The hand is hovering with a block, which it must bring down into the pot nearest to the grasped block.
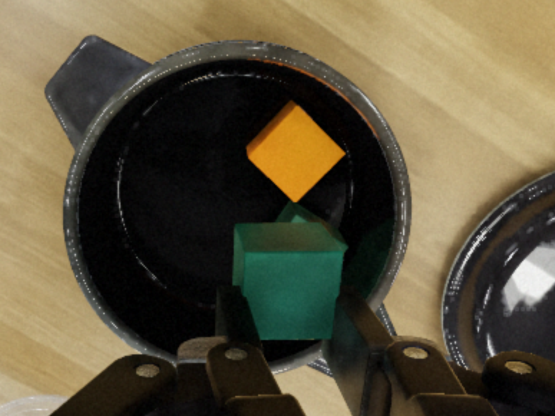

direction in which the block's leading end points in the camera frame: [0.00, -0.41, 0.91]
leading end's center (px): (275, 263)
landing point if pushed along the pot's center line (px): (268, 230)
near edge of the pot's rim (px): (210, 59)
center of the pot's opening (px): (233, 230)
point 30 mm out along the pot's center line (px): (233, 256)
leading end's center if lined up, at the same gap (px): (234, 263)
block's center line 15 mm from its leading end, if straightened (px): (279, 280)
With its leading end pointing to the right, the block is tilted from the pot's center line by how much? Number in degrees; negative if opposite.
-5
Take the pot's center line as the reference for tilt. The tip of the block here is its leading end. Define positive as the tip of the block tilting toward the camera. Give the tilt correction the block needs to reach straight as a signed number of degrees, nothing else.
-3
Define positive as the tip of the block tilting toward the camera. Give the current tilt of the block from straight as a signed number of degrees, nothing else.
3
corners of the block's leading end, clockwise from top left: (234, 222), (321, 221), (314, 301), (231, 302)
